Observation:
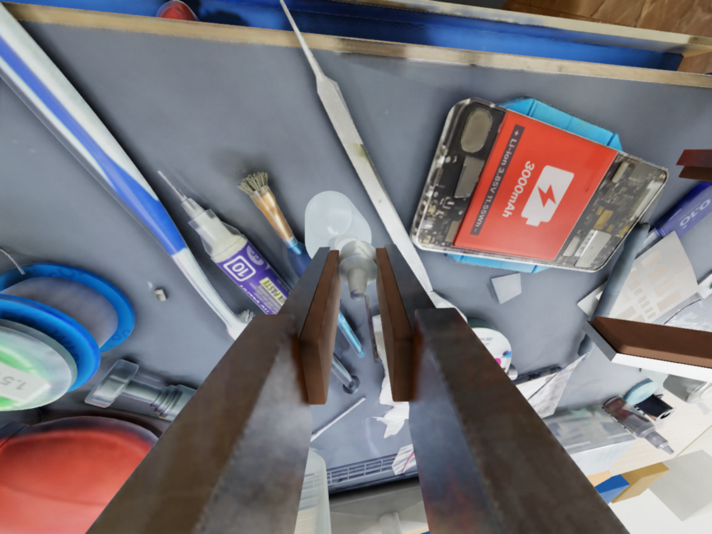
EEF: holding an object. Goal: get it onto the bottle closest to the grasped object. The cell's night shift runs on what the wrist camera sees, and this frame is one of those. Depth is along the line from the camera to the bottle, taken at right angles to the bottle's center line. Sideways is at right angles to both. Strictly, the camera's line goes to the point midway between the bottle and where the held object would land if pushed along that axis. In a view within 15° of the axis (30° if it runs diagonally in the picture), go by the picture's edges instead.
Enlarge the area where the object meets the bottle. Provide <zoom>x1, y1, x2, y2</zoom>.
<zoom>320, 200, 450, 330</zoom>
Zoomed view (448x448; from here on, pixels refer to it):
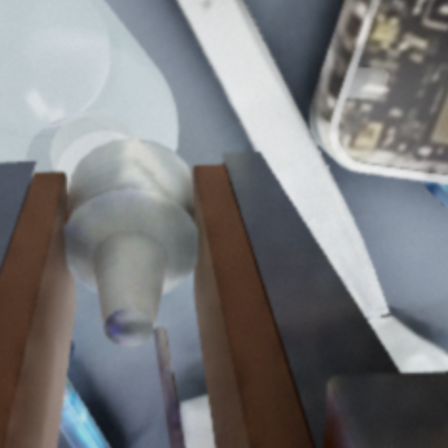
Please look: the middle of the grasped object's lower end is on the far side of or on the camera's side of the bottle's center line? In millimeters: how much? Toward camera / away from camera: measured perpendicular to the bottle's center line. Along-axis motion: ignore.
1.2 mm to the far side
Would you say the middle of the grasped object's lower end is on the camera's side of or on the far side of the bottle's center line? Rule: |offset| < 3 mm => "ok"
ok
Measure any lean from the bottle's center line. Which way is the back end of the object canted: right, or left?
It's canted left.
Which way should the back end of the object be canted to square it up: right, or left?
It should be canted right.
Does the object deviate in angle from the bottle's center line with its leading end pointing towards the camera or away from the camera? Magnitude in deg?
4° towards
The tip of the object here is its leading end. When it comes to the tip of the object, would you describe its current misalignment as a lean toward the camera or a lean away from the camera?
Toward
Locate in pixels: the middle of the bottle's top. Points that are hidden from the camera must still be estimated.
(102, 174)
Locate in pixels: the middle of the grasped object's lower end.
(132, 194)
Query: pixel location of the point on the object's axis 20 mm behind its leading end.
(128, 329)
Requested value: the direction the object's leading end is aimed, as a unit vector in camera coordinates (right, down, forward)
[0.02, -0.59, 0.81]
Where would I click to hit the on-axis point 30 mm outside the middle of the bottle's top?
(173, 331)
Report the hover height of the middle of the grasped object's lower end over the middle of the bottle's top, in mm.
4.7
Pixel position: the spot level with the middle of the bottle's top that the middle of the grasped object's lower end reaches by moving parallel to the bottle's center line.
(123, 176)
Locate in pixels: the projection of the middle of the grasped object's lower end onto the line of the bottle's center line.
(110, 192)
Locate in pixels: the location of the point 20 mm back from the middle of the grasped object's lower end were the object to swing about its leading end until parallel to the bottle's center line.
(183, 295)
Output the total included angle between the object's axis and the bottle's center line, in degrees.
15
